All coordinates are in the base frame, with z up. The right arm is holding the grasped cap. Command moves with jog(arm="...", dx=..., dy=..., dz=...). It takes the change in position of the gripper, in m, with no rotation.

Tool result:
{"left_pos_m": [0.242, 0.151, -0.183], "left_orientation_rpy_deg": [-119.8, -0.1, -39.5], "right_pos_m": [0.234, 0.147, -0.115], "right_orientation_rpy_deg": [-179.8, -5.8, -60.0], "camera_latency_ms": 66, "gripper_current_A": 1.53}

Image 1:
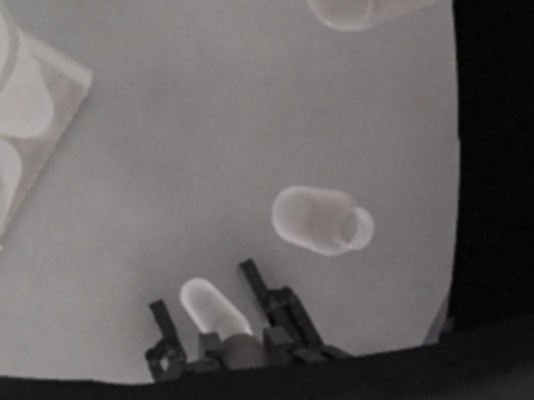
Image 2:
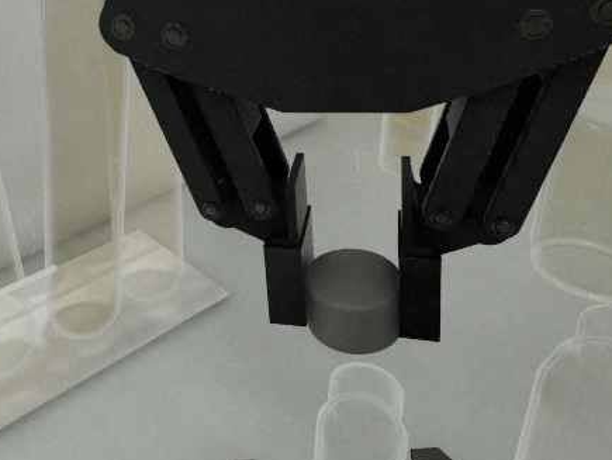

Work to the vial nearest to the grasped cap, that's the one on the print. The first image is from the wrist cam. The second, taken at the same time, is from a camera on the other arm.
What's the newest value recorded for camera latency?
66 ms
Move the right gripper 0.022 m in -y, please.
jog(arm="right", dx=0.000, dy=-0.022, dz=0.000)
